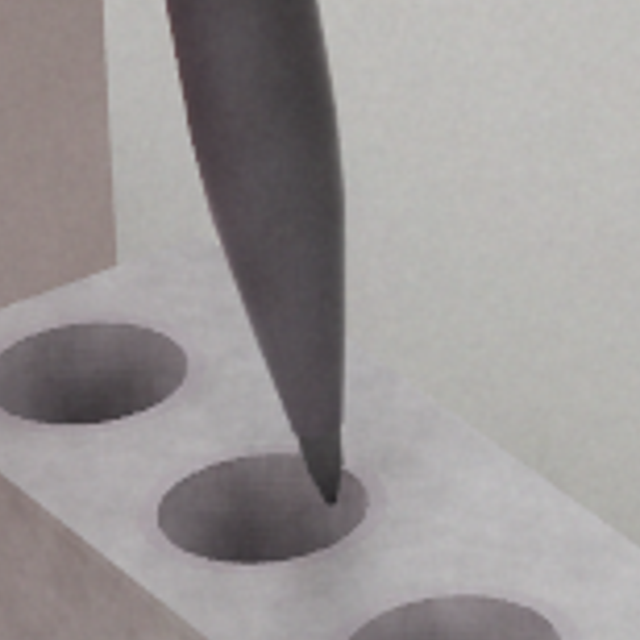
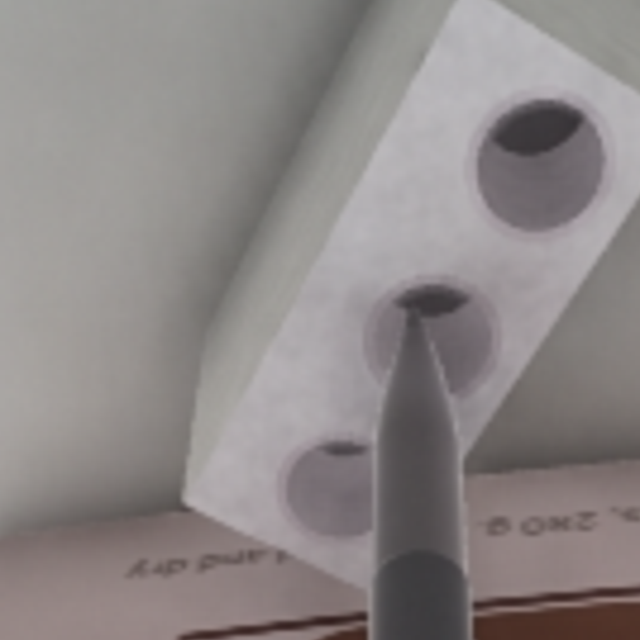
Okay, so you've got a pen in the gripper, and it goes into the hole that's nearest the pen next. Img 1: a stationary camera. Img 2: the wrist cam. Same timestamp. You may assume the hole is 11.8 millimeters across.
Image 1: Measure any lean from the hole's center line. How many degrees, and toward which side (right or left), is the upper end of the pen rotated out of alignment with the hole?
4° to the left

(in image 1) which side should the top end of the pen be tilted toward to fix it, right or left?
right

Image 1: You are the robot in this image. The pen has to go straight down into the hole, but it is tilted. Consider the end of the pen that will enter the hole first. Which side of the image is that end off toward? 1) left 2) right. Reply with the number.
2

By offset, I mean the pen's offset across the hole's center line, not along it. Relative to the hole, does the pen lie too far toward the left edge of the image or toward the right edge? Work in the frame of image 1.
It lies too far toward the right edge.

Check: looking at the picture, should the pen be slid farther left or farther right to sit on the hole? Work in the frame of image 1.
Farther left

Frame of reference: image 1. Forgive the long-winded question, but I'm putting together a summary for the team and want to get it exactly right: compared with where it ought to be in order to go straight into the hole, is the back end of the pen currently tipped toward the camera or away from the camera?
Away

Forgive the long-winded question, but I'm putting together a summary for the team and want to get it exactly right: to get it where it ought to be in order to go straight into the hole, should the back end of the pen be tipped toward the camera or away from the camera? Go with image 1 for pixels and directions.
Toward

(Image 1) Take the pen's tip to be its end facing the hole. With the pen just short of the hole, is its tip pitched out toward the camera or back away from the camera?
Out toward the camera
